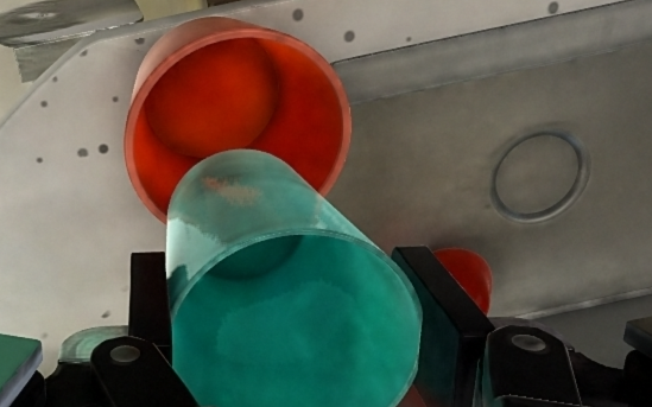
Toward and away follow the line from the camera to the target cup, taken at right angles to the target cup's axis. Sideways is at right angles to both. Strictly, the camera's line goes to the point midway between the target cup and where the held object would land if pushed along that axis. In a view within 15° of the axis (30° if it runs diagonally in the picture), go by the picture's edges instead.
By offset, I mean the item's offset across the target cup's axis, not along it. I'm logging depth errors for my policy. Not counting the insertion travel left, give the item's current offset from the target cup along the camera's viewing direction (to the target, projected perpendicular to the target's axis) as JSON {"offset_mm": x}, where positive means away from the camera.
{"offset_mm": 16}

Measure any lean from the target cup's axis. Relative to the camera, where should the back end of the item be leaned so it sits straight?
Away from the camera

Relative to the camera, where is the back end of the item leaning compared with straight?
Toward the camera

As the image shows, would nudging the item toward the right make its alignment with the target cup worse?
No
